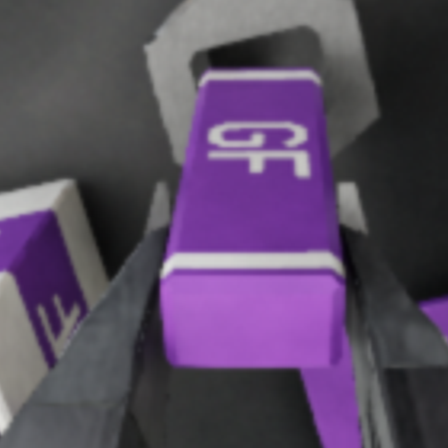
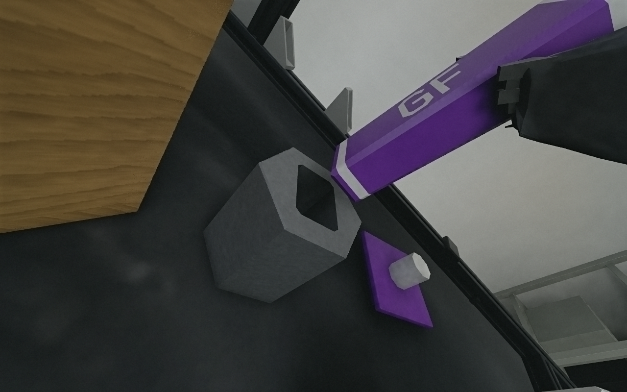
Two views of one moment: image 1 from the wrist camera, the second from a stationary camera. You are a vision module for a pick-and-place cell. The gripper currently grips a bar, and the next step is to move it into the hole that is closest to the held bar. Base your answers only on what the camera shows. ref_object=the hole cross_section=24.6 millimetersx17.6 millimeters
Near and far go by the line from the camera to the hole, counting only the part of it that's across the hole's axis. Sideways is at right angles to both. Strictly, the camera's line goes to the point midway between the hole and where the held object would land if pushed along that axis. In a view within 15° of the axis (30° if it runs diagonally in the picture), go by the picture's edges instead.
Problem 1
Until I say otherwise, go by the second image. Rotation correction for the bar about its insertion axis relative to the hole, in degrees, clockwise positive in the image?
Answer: -13
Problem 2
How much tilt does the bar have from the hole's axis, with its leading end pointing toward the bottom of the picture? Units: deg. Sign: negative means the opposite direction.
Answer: -9
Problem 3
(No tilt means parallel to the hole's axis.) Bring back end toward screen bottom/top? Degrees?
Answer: Toward screen top, 9°
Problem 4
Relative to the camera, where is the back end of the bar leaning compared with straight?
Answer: Away from the camera
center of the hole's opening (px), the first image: (262, 83)
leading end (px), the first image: (261, 100)
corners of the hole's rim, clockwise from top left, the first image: (186, 53), (315, 21), (337, 112), (210, 142)
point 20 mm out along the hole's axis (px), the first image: (259, 110)
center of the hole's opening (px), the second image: (317, 195)
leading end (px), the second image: (343, 174)
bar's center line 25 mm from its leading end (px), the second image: (417, 127)
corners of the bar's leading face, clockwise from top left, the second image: (333, 146), (355, 173), (354, 206), (326, 175)
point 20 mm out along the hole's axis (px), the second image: (359, 158)
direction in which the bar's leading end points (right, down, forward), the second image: [-0.75, 0.46, 0.47]
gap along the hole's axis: 12.5 mm
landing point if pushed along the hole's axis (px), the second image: (317, 196)
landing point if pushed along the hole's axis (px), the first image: (262, 84)
